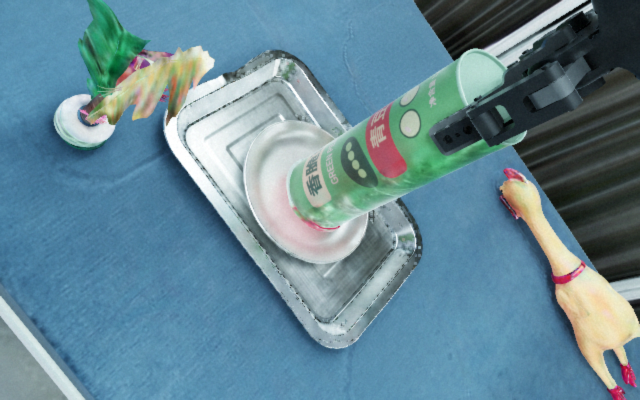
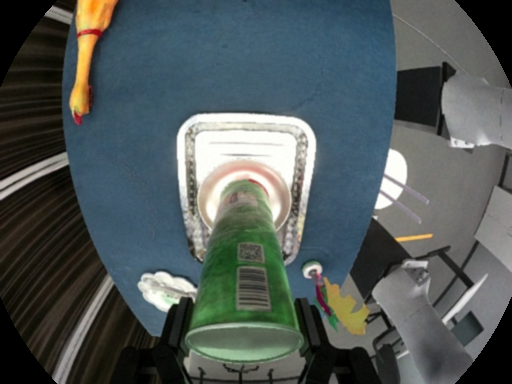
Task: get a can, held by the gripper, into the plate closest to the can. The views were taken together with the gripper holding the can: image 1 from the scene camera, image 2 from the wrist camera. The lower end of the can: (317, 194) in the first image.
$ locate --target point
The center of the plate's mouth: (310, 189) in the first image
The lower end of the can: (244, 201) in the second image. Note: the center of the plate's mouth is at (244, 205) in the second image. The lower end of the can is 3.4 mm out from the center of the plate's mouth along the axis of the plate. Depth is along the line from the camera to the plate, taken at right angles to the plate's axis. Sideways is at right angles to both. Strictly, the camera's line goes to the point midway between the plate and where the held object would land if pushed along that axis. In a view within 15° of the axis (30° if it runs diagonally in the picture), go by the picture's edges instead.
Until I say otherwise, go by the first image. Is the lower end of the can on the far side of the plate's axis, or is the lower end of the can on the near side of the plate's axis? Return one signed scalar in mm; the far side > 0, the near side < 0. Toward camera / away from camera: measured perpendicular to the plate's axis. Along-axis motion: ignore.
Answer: 0.7

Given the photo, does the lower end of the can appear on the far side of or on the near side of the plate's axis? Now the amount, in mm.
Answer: Far side, 0.7 mm

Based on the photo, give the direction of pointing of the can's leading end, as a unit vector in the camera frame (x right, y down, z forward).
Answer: [-0.59, 0.32, 0.74]

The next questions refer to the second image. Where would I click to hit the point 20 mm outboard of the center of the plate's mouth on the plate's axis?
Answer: (244, 212)

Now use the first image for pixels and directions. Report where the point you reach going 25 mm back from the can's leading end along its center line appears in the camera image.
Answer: (334, 185)

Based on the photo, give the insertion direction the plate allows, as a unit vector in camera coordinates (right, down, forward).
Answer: [-0.58, 0.33, 0.74]

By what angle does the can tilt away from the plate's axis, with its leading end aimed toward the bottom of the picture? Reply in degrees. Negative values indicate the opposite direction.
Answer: 0

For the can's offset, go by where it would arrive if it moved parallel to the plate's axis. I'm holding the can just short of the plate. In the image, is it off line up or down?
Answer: down

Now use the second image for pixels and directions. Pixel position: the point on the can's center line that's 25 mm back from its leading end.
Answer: (244, 210)

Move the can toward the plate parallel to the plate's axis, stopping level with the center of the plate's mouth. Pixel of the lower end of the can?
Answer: (244, 200)

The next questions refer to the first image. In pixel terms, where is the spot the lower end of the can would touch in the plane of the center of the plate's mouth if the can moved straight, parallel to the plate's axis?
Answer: (315, 196)
